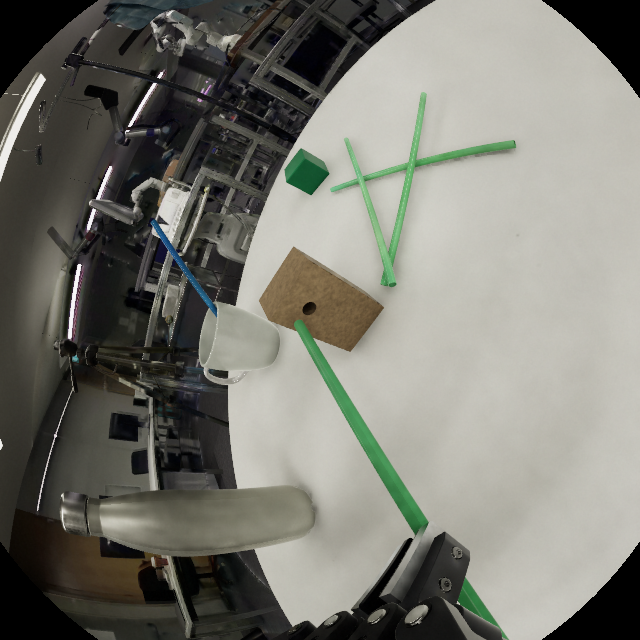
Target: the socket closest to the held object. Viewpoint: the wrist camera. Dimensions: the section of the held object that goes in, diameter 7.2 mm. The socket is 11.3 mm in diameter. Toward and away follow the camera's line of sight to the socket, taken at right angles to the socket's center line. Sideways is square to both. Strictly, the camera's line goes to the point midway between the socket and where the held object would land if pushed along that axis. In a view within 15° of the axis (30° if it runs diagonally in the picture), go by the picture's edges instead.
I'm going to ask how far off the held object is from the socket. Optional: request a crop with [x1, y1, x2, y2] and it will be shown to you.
[250, 280, 350, 380]
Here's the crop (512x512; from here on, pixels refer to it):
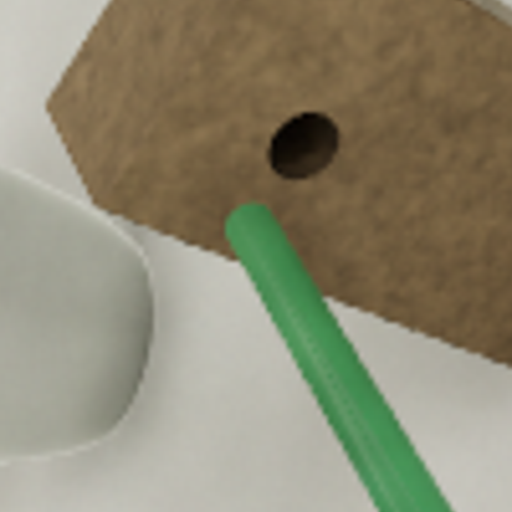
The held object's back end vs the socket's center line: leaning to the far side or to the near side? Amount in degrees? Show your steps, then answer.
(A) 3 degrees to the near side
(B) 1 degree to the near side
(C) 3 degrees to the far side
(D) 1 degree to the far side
If it were straight, the held object would be seen about 40° from end-on
It's seen about 37° from end-on
Its back end leans 40 - 37 = 3° to the near side, so its leading end points to the far side
Answer: A
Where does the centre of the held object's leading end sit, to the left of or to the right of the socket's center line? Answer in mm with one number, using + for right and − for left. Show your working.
Leading end at (249, 224), socket at (304, 146)
Gap along the axis ≈ 9.0 mm
Pushed straight in, it lands at (227, 191)
Its miss has a component of 89.0 px left
Scale that way ≈ 6.86 px/mm
Offset = 89.0 / 6.86 = 13.0 mm
Answer: -13.0
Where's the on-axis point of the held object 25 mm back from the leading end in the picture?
(309, 329)
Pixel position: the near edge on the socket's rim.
(286, 120)
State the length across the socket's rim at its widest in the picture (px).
78
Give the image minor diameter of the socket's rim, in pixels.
61
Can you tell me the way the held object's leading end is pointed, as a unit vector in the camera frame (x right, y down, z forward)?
[-0.37, -0.52, 0.78]
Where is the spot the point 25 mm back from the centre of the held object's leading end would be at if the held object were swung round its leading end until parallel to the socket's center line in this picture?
(319, 329)
